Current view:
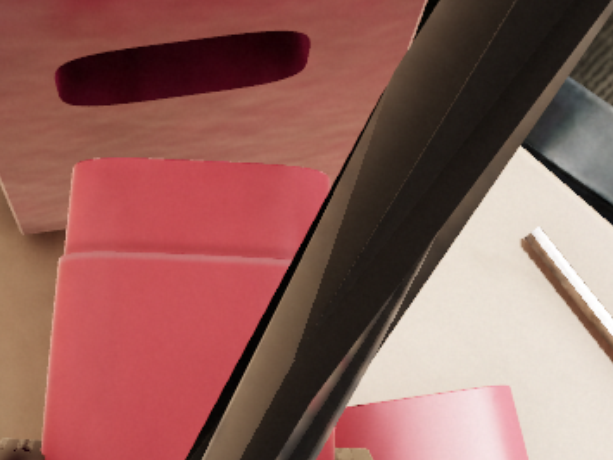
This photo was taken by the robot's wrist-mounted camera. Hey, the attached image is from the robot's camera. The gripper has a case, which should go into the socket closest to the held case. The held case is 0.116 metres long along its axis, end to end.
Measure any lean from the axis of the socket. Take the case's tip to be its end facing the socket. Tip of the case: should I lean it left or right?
Left.
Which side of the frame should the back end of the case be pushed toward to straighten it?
Right
